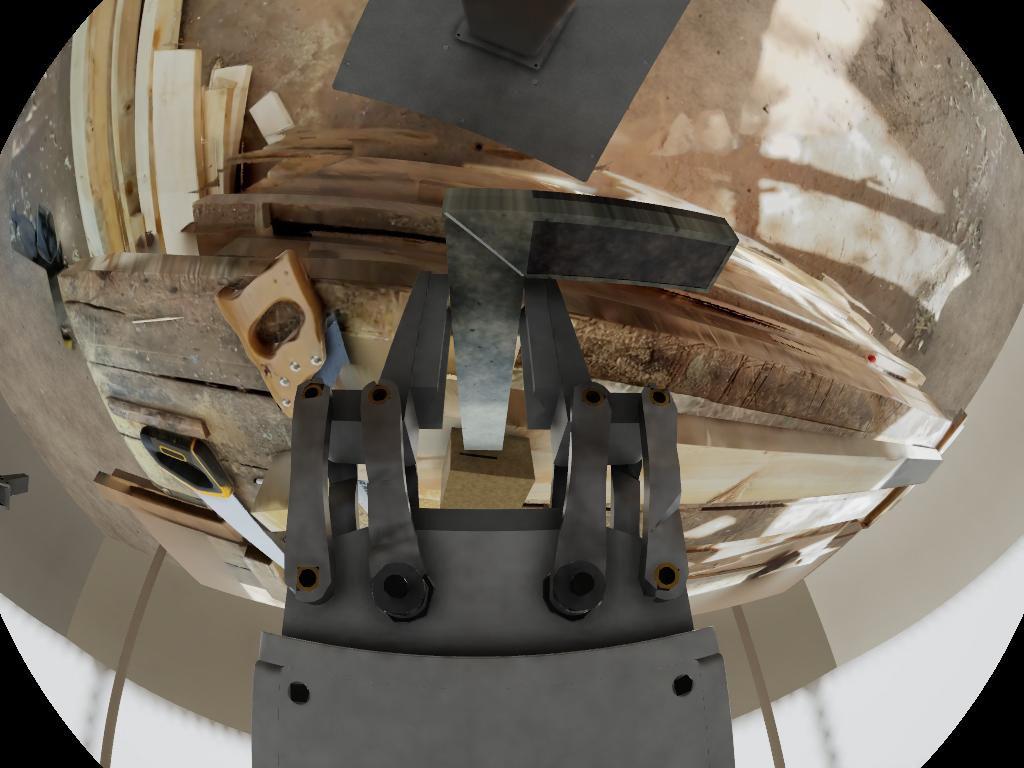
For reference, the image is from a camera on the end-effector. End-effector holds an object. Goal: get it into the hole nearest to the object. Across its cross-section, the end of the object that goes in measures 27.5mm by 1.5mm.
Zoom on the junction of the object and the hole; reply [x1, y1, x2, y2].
[380, 320, 570, 510]
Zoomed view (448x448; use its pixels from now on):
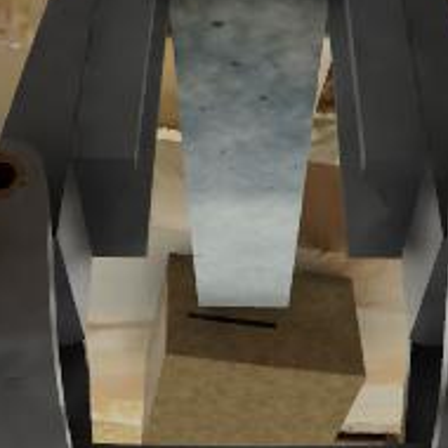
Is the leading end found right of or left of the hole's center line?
Right
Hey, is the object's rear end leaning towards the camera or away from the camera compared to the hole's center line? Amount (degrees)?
Towards, 23 deg
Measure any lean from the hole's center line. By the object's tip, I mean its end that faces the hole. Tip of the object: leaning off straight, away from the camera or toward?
Away
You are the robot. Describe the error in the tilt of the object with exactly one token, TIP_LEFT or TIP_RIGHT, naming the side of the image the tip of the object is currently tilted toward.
TIP_RIGHT
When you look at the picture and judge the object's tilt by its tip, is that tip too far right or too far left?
The tip is too far right.
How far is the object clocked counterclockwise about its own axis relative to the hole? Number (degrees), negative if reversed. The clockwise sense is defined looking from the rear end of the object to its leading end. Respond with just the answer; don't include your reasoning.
1
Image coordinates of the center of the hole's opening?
(231, 320)
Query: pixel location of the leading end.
(243, 304)
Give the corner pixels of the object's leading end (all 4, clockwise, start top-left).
(199, 301), (288, 302), (288, 307), (198, 306)
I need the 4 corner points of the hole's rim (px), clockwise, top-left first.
(187, 311), (275, 323), (275, 328), (187, 317)
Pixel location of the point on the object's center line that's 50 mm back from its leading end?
(244, 234)
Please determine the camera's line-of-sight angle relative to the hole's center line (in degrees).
42 deg
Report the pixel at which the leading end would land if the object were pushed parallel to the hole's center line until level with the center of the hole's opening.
(237, 322)
